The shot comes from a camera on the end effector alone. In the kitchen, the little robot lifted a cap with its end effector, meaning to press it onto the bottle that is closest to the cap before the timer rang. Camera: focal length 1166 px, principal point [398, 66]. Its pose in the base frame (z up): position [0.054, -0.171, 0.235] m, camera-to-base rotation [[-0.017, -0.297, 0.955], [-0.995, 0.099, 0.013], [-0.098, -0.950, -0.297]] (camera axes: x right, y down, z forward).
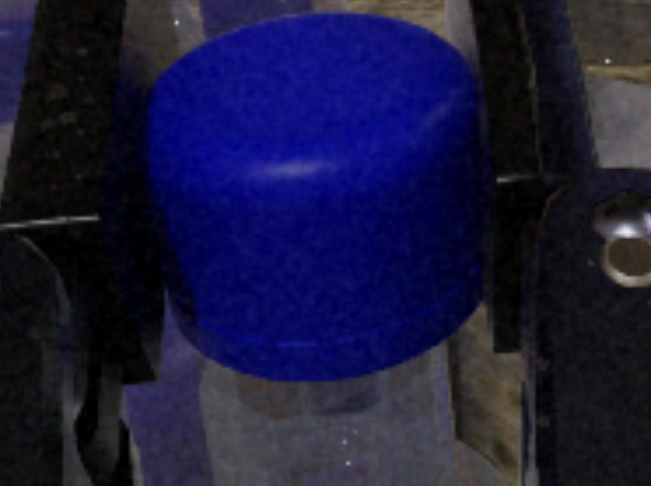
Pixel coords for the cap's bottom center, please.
[332, 271]
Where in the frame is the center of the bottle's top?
[324, 353]
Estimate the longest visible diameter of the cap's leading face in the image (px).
324
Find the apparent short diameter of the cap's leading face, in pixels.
198
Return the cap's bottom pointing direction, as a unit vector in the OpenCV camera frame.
[0.09, 0.88, 0.46]
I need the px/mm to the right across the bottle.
10.8
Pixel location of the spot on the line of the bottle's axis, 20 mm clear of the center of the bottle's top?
[297, 153]
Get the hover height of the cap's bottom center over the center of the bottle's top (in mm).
8.2
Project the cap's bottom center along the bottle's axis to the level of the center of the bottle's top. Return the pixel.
[342, 350]
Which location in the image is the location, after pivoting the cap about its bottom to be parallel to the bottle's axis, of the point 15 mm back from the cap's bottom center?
[312, 116]
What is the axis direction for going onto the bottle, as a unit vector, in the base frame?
[0.00, 0.00, -1.00]
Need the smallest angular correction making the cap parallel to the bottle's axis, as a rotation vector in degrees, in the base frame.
[0, 10, 0]
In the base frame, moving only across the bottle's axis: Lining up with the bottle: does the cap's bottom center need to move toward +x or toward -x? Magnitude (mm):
0.2 mm -x
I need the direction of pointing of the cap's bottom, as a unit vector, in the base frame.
[0.18, 0.00, -0.98]
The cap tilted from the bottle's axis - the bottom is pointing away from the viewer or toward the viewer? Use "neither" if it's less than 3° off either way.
Away
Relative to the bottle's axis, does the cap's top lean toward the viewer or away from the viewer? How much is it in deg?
10° toward
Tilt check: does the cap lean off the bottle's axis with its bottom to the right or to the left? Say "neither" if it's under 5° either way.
neither
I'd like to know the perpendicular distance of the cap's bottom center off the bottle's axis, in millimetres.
1.7
